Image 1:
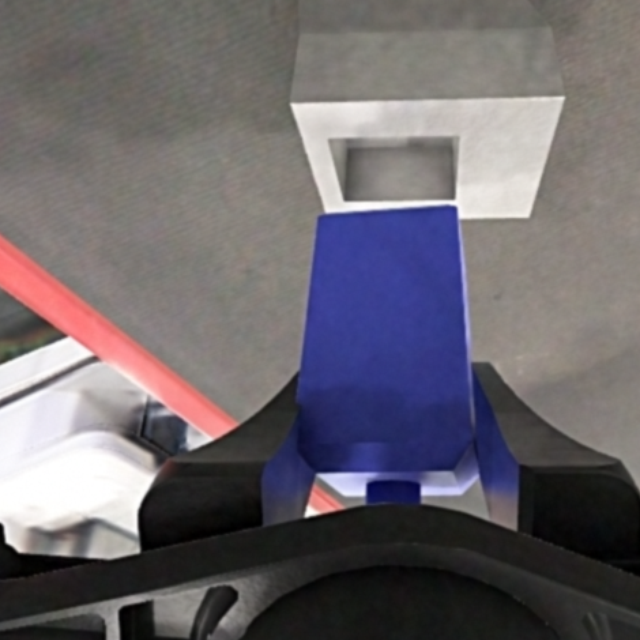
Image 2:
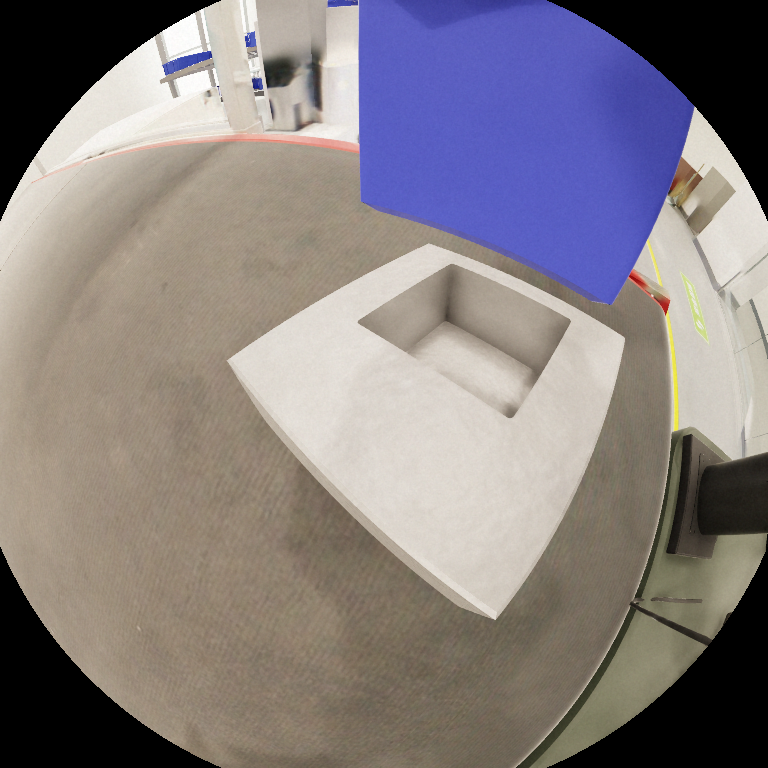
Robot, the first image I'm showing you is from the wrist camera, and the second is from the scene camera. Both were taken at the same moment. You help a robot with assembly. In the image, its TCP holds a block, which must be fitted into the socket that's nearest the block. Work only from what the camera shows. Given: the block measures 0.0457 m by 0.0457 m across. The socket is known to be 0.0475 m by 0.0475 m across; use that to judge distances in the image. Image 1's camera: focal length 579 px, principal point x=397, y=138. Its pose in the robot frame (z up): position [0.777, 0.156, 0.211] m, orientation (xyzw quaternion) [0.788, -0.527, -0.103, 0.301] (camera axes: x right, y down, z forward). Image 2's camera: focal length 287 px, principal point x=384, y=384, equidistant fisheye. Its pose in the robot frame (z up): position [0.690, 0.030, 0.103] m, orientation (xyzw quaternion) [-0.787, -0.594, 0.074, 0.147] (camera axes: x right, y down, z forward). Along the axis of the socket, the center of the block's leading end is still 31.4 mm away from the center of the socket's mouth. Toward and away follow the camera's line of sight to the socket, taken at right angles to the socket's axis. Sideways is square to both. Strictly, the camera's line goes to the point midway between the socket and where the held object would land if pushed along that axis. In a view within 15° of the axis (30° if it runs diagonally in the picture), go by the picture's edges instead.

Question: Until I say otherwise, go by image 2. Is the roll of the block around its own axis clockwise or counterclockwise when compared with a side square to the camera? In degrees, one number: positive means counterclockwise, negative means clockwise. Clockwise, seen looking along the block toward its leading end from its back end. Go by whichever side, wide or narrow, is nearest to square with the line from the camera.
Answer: -12.6
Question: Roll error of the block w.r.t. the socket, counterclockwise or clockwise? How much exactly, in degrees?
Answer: counterclockwise, 5.7°
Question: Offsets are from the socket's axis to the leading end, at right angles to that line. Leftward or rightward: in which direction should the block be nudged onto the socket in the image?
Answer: Leftward
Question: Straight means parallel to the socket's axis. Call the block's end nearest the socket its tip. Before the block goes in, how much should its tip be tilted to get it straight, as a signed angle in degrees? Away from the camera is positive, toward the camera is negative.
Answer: -2.0°
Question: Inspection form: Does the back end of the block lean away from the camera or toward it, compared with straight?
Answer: The back end leans 2.0° toward the camera.
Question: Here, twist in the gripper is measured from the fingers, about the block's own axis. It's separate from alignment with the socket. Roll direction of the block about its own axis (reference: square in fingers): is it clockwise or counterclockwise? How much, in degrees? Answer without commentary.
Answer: counterclockwise, 7.4°
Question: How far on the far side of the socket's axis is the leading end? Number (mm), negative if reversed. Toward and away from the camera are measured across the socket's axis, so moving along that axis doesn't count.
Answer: -2.3
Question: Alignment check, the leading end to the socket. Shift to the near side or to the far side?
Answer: far side
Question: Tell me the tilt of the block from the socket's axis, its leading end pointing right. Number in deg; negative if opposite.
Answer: -4.6
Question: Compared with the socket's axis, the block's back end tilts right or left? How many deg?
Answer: right, 4.6°
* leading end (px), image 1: x=396, y=240
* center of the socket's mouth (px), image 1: x=396, y=171
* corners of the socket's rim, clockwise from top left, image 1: x=327, y=138, x=459, y=135, x=455, y=200, x=343, y=201
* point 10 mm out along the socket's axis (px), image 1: x=396, y=194
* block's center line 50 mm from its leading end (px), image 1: x=394, y=388
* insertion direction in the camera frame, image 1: [0.01, -0.82, 0.57]
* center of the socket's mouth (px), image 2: x=475, y=318
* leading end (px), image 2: x=512, y=216
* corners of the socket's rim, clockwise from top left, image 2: x=355, y=322, x=451, y=263, x=571, y=320, x=511, y=420
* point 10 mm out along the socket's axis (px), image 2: x=481, y=288
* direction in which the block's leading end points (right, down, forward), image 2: [-0.01, 0.58, 0.82]
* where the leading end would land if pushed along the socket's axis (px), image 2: x=488, y=326
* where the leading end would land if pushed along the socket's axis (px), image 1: x=397, y=165
